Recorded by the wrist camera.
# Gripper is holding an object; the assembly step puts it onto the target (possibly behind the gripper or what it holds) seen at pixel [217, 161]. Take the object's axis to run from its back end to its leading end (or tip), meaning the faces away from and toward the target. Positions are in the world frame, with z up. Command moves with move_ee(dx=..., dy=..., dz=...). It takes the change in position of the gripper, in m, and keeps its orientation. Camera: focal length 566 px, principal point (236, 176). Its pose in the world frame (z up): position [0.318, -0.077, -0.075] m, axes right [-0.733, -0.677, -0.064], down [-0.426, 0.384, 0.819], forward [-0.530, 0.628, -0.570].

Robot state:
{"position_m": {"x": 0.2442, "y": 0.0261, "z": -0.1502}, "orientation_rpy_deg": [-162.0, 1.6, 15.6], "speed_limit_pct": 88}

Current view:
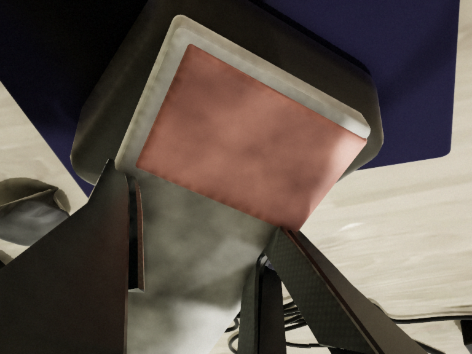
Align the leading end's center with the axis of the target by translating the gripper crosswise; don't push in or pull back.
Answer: move_ee(dx=-0.0182, dy=0.0160, dz=0.0000)
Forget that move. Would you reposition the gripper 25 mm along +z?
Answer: move_ee(dx=0.0000, dy=0.0000, dz=0.0250)
